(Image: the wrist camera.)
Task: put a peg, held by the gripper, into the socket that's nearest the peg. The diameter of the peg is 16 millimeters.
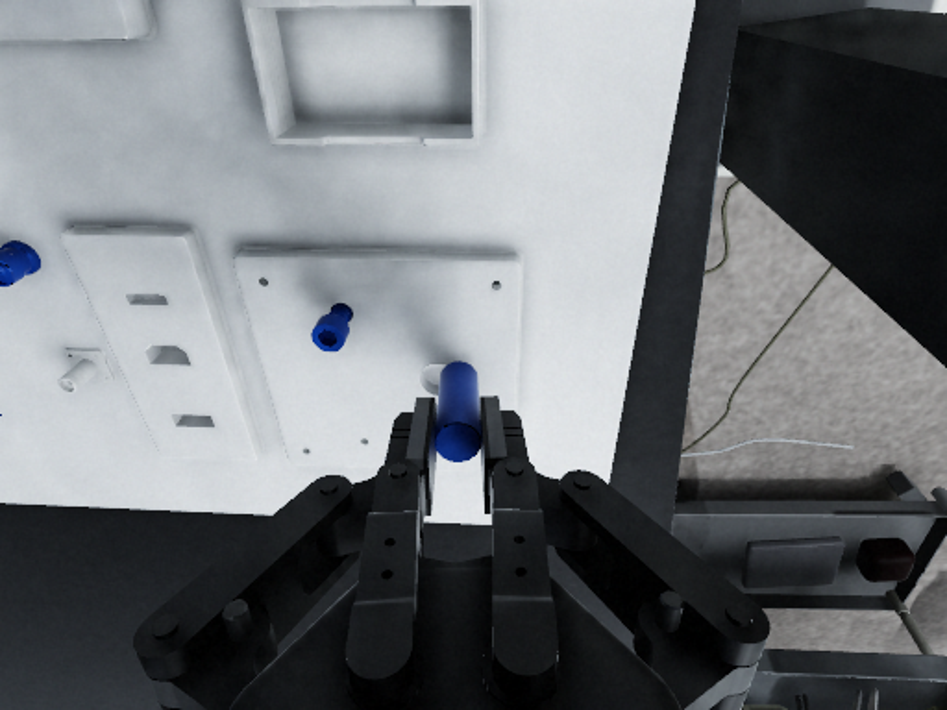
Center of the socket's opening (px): (439, 380)
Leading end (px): (458, 378)
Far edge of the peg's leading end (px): (456, 394)
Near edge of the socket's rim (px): (442, 364)
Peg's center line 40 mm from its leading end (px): (458, 429)
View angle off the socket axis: 38°
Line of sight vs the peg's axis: 27°
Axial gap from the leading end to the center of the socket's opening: 3.3 mm
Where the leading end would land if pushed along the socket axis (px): (459, 373)
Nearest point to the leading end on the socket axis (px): (438, 385)
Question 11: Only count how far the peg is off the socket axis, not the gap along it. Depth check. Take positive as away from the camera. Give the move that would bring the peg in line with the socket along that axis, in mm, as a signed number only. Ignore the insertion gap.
+5.4
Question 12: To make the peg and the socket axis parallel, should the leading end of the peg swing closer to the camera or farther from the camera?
Closer
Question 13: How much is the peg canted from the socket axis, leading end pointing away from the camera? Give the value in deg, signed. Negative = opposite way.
+11
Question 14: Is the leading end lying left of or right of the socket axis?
Right
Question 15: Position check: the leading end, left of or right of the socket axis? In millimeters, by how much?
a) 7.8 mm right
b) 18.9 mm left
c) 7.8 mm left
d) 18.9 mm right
a
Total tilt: 11°
